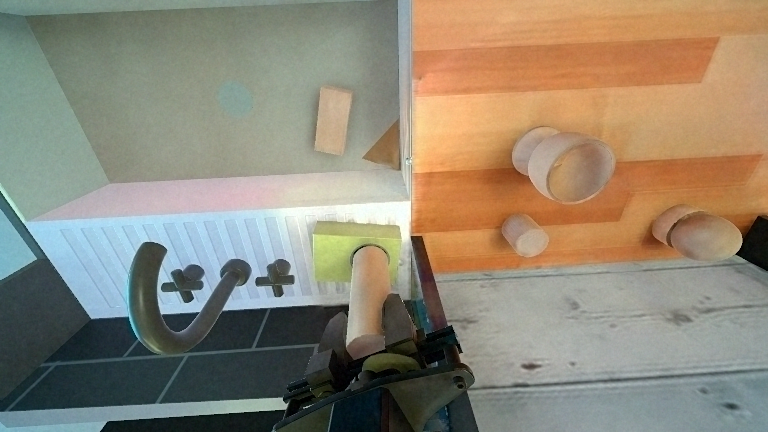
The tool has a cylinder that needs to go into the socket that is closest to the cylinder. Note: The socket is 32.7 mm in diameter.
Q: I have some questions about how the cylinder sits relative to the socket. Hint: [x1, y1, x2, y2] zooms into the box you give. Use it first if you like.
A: [280, 180, 470, 370]
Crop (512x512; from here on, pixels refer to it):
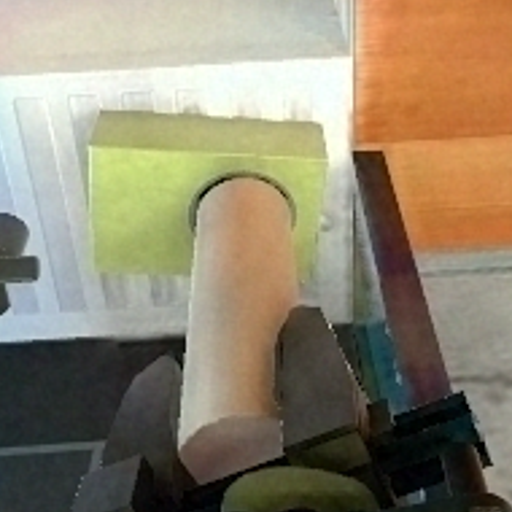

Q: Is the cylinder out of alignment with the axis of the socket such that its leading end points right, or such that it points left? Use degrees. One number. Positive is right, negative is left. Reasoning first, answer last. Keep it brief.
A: Leading end at (243, 217)
50 mm back along its center line: (244, 331)
If it were straight, that would be at (244, 333)
The difference has a component of 0.6 px right
At about 3.9 px/mm, that's 0.6 / 3.9 = 0.2 mm
Its tail end leans asin(0.2 / 50) = 0° that way
Final answer: 0

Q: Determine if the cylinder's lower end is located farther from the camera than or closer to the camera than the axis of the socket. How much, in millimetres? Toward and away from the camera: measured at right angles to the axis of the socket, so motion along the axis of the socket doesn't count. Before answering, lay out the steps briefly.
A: Leading end at (243, 217), socket at (242, 216)
Gap along the axis ≈ 9.6 mm
Pushed straight in, it lands at (243, 199)
Its miss has a component of 16.6 px closer to the camera
Scale that way ≈ 2.51 px/mm
Offset = 16.6 / 2.51 = 6.6 mm
Final answer: 6.6 mm closer

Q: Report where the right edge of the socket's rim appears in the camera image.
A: (292, 216)

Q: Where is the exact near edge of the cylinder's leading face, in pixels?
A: (243, 178)

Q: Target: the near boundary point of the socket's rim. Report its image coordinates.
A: (242, 174)

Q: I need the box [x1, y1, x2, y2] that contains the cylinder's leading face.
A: [197, 178, 290, 254]

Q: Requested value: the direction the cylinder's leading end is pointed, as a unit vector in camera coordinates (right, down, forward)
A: [-0.05, -0.45, 0.89]

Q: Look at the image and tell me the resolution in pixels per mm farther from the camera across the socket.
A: 2.5

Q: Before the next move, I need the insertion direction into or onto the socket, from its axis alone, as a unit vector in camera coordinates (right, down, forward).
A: [-0.04, -0.46, 0.89]
